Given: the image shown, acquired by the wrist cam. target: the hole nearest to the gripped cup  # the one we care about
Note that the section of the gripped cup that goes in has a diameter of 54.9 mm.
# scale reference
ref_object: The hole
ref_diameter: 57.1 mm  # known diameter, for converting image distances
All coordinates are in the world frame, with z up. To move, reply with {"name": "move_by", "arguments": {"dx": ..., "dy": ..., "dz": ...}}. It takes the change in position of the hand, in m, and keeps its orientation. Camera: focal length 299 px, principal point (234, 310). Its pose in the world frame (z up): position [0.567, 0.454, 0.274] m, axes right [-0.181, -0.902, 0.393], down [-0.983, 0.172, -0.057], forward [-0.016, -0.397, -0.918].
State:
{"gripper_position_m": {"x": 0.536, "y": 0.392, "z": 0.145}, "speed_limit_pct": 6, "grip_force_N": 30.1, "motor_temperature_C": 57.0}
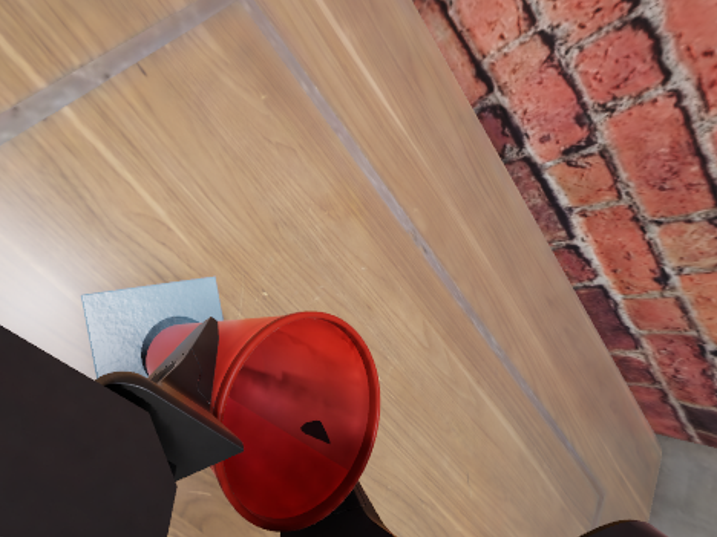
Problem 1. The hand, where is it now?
{"x": 0.536, "y": 0.392, "z": 0.145}
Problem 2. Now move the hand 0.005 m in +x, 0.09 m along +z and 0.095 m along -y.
{"name": "move_by", "arguments": {"dx": 0.005, "dy": -0.095, "dz": 0.090}}
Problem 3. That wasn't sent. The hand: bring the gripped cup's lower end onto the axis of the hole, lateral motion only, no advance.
{"name": "move_by", "arguments": {"dx": 0.003, "dy": -0.002, "dz": 0.000}}
